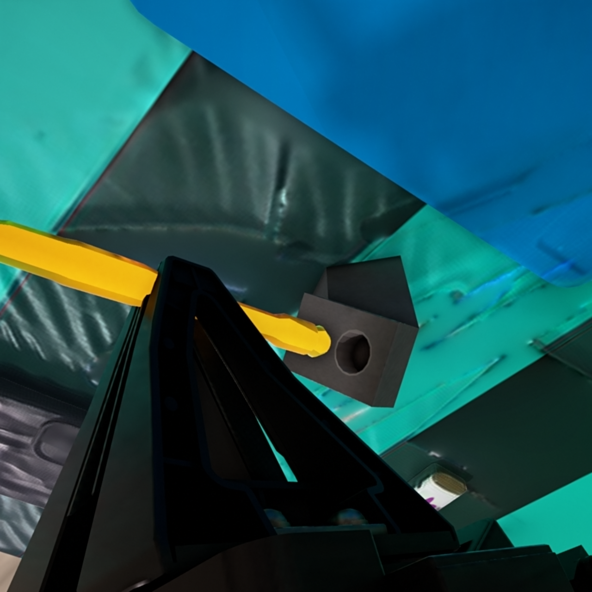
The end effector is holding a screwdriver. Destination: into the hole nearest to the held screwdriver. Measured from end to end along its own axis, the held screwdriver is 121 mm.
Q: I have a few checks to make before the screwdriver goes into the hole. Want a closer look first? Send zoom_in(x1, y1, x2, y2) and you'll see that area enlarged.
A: zoom_in(200, 240, 400, 440)
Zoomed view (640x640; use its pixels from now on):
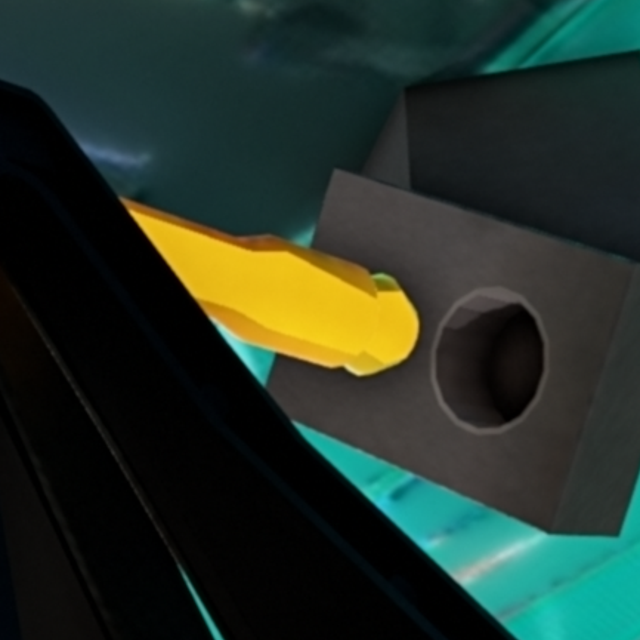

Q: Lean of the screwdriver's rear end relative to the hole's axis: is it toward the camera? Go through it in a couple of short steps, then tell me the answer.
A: If it were straight, the screwdriver would be seen about 33° from end-on
It's seen about 46° from end-on
Its rear end leans 46 - 33 = 13° away from the camera, so its leading end points toward the camera
So: no

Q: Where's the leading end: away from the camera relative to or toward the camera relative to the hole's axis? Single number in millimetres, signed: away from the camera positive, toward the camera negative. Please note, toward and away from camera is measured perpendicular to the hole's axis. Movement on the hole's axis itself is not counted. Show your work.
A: Leading end at [397, 332], hole at [488, 360]
Gap along the axis ≈ 9.6 mm
Pushed straight in, it lands at [450, 343]
Its miss has a component of 41.0 px away from the camera
Scale that way ≈ 9.0 px/mm
Offset = 41.0 / 9.0 = 4.6 mm
So: 4.6

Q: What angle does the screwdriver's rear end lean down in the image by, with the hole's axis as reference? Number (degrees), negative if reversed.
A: -5

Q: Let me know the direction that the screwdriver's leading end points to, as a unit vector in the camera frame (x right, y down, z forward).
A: [0.72, 0.27, 0.64]

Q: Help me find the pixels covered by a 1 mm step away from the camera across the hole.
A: 9.1

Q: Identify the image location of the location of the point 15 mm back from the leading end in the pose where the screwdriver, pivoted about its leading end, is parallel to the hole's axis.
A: [304, 314]
